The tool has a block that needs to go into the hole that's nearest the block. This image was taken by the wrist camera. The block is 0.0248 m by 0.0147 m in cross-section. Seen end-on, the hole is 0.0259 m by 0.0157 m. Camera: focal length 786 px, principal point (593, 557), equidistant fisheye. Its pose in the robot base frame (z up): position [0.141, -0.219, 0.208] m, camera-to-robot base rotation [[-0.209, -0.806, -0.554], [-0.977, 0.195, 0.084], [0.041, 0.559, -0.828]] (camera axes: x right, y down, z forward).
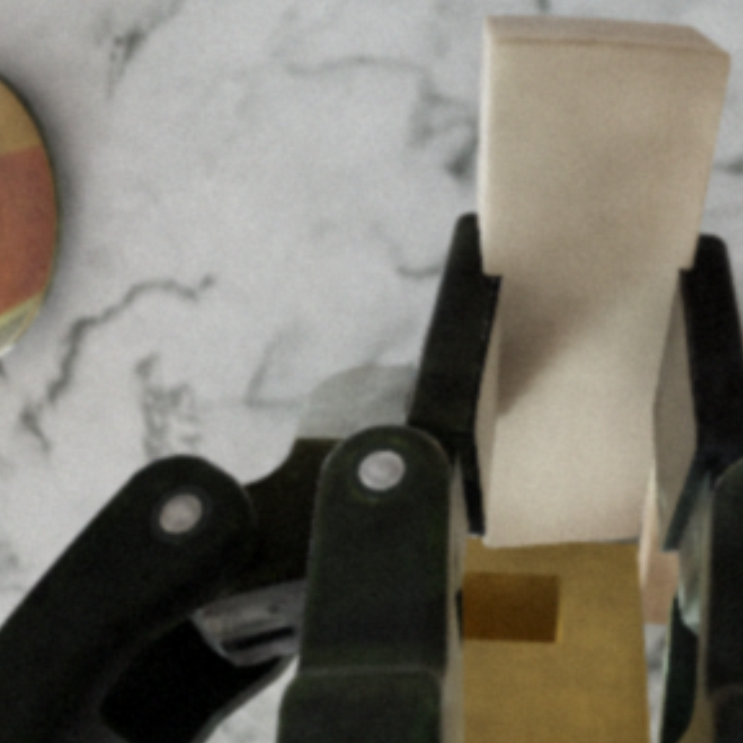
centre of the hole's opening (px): (493, 605)
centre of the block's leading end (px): (556, 511)
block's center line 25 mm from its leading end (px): (567, 389)
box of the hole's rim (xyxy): [420, 569, 562, 643]
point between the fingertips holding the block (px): (585, 274)
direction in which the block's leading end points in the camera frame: [-0.10, 0.64, 0.76]
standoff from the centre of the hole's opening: 25.5 mm
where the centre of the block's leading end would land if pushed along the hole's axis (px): (549, 603)
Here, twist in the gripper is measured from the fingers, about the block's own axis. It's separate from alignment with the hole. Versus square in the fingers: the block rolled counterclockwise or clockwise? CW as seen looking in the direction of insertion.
counterclockwise
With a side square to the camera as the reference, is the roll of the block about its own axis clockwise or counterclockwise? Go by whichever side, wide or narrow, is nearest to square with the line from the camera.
counterclockwise
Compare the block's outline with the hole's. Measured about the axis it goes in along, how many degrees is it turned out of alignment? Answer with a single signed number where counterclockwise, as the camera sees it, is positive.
+9.1 degrees
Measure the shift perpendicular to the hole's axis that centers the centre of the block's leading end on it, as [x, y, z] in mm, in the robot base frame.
[2.7, 10.1, 0.9]
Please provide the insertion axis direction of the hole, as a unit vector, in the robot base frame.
[-0.92, 0.28, -0.28]
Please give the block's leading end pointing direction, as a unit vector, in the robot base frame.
[-0.92, 0.28, -0.27]
